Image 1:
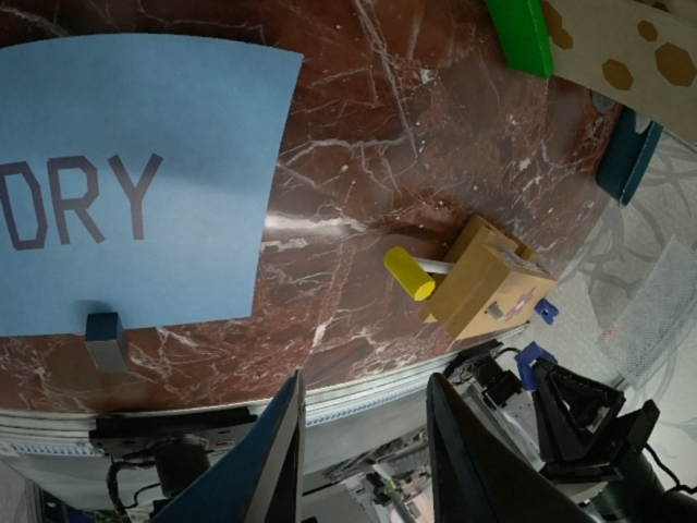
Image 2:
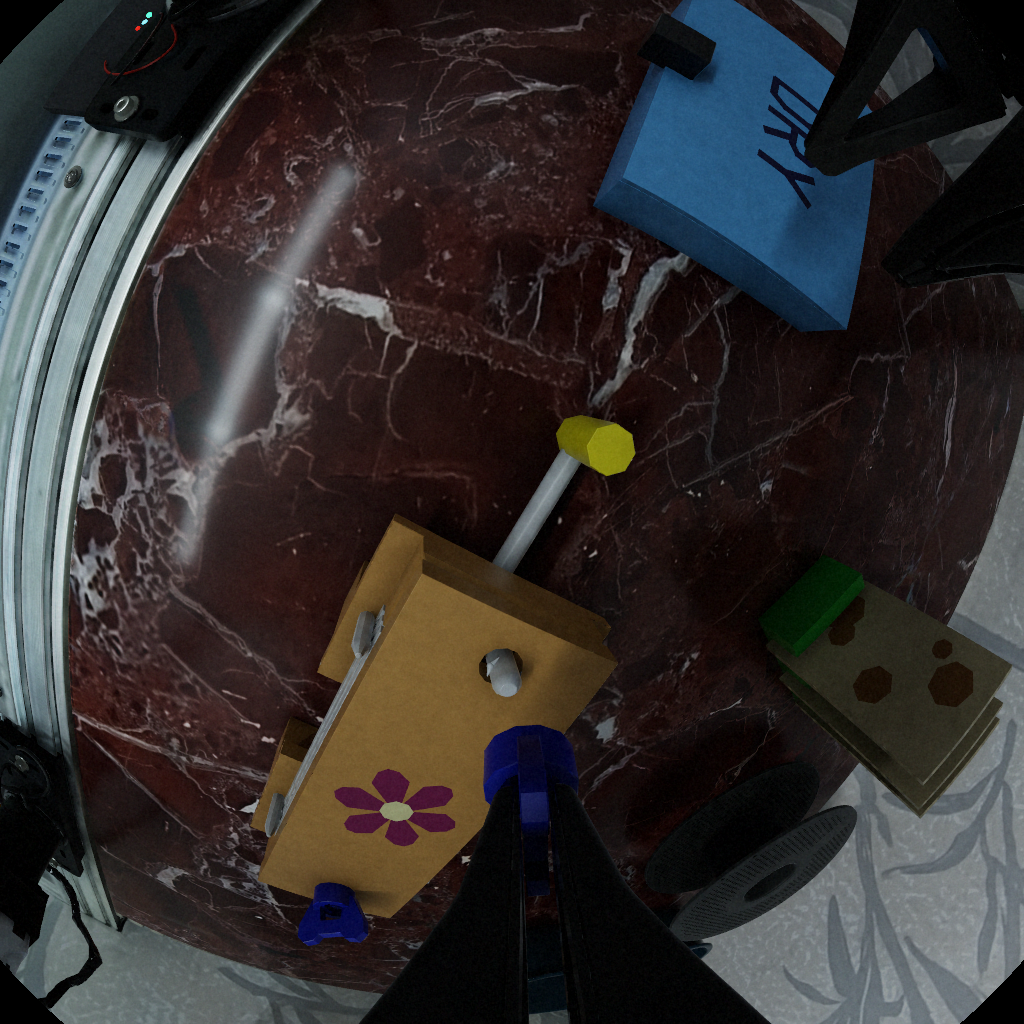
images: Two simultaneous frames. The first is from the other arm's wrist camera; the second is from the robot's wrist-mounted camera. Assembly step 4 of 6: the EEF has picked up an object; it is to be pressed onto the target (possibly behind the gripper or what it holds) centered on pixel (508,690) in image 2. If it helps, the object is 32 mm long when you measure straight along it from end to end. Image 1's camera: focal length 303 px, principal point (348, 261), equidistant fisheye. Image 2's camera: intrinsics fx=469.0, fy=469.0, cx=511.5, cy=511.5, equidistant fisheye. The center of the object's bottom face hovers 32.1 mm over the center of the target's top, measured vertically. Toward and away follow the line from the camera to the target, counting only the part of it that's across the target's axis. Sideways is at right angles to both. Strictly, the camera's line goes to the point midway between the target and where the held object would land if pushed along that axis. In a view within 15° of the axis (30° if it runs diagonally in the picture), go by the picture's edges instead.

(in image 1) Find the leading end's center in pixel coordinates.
(523, 349)
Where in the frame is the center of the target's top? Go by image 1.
(501, 318)
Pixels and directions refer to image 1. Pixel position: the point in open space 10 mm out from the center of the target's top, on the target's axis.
(509, 327)
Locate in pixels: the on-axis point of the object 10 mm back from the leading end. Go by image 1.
(530, 358)
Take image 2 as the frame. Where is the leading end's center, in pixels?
(528, 754)
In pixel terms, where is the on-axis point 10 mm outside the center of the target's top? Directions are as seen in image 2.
(514, 710)
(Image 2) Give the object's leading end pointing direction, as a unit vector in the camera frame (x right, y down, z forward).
[-0.02, -0.28, 0.96]
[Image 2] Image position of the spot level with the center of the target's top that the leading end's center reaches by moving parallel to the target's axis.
(507, 680)
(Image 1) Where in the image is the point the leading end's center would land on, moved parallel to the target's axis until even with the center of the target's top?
(498, 321)
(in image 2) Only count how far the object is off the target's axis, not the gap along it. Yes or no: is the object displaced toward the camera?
Yes
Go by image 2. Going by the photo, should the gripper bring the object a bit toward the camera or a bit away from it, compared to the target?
A bit away from the camera, 4 mm.
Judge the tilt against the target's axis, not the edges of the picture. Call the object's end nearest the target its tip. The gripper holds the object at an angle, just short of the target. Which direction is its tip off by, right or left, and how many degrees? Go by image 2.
Right, 8 degrees
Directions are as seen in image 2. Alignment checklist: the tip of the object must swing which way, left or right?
left
